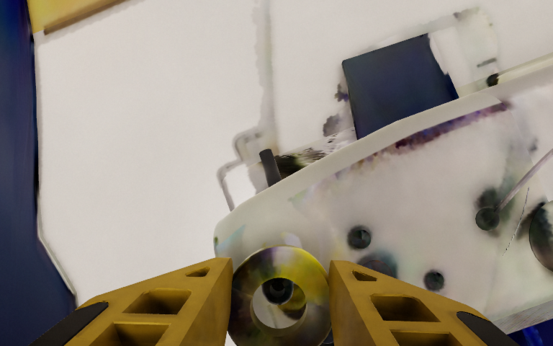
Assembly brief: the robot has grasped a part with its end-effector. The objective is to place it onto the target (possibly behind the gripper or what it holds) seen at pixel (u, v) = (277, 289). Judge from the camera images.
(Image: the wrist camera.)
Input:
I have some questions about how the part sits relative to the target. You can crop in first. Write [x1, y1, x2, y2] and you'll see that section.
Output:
[200, 196, 350, 346]
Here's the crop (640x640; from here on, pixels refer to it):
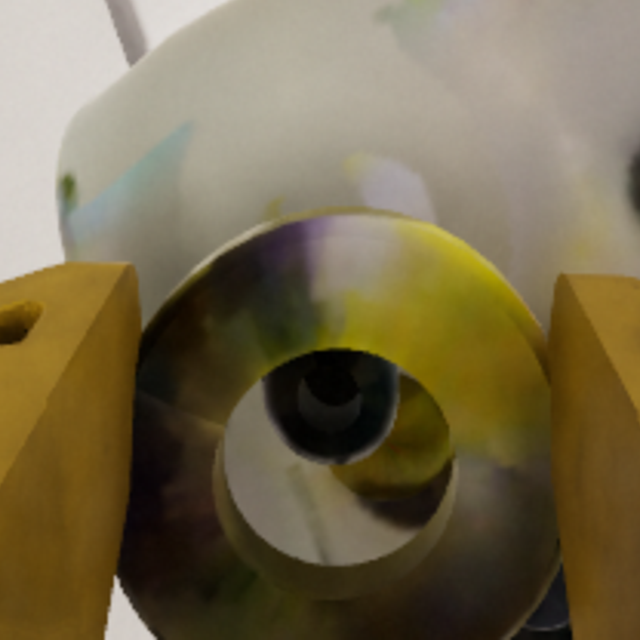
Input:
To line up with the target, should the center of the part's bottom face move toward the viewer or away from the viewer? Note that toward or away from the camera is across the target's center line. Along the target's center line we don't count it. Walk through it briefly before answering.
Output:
Leading end at [333, 442], target at [331, 398]
Gap along the axis ≈ 4.8 mm
Pushed straight on, it lands at [335, 418]
Its miss has a component of 19.4 px away from the viewer
Scale that way ≈ 12.43 px/mm
Offset = 19.4 / 12.43 = 1.6 mm
Answer: Toward
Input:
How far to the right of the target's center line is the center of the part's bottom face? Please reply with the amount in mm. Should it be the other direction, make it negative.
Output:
0.5
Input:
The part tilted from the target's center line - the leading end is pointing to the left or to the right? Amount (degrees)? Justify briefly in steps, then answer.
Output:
Leading end at [333, 442]
10 mm back along its center line: [329, 500]
If it were straight, that would be at [328, 501]
The difference has a component of 1.8 px to the right
At about 14.46 px/mm, that's 1.8 / 14.46 = 0.1 mm
Its rear end leans asin(0.1 / 10) = 1° that way, so its leading end points to the left
Answer: Left, 1°
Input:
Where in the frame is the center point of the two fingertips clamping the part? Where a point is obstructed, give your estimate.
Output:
[344, 325]
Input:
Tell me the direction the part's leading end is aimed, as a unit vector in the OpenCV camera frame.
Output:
[0.03, 0.04, 1.00]
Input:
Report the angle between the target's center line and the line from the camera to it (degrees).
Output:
20°
